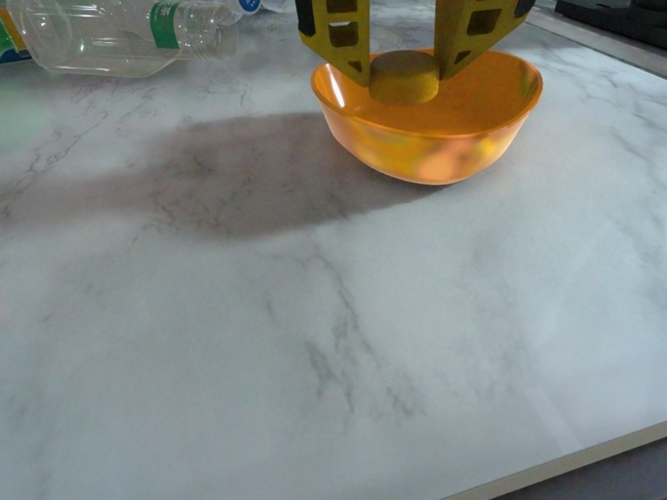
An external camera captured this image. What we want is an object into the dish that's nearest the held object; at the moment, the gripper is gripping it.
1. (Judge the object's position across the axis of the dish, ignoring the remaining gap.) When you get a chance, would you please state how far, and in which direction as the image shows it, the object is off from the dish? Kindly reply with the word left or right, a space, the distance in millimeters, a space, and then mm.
left 8.4 mm

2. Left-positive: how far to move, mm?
-8.4 mm

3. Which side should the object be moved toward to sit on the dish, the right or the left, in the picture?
right

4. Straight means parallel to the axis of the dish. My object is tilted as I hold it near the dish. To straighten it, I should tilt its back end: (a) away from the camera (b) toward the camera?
a

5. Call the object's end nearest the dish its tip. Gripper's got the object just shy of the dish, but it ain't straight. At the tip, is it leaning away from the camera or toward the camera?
Away

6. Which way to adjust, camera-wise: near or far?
Far.

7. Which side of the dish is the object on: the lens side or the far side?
the lens side

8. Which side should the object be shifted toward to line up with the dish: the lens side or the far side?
the far side
